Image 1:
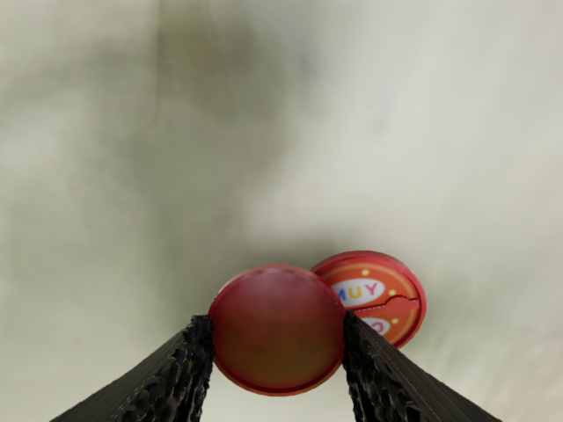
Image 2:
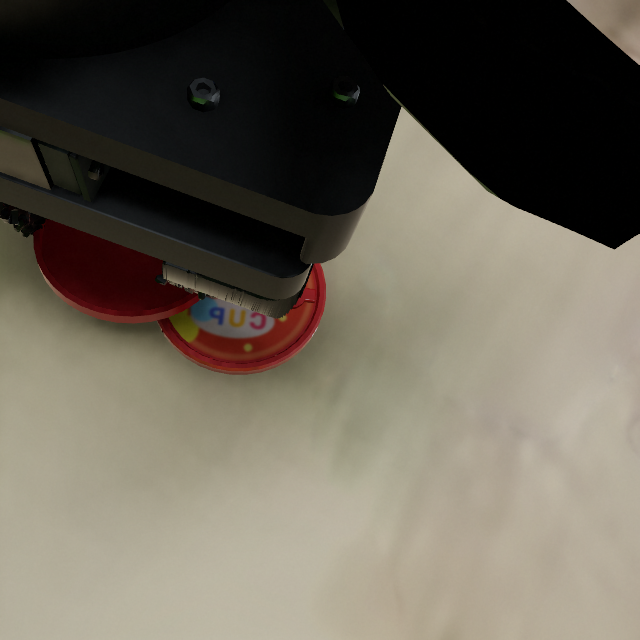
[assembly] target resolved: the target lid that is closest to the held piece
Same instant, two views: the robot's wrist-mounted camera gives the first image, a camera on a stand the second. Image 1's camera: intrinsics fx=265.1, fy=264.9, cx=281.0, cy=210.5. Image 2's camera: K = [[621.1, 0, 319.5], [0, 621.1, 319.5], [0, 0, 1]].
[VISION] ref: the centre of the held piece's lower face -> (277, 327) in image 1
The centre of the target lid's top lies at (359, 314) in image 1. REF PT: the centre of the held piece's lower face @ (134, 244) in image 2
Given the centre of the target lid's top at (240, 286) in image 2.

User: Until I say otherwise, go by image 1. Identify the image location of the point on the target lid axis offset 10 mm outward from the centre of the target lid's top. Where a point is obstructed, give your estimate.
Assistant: (366, 335)
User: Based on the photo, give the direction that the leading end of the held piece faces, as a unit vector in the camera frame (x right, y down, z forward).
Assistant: [0.02, -0.20, 0.98]
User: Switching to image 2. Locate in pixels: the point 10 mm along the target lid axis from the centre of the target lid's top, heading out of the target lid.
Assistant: (240, 271)
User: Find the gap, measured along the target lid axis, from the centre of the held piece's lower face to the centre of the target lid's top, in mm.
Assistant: 6.2
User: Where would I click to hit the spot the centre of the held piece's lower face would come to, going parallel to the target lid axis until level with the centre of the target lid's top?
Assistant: (137, 253)
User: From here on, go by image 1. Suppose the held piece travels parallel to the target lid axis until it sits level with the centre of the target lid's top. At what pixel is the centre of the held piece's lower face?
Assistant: (278, 315)
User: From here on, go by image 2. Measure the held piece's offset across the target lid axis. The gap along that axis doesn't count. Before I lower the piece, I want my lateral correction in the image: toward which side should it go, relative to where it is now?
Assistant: The right.
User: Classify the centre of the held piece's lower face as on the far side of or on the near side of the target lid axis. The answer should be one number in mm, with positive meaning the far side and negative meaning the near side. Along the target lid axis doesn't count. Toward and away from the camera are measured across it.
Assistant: 14.0
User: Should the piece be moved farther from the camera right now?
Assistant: No
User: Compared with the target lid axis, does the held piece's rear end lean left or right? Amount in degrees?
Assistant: 5 degrees right
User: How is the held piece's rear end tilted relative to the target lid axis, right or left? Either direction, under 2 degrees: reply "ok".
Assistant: right
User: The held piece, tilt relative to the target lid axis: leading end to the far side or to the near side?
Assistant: near side
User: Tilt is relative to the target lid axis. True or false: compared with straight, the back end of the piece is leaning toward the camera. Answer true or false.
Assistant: false
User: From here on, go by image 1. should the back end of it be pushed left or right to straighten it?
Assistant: left
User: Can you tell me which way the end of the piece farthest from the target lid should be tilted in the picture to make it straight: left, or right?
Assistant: Left
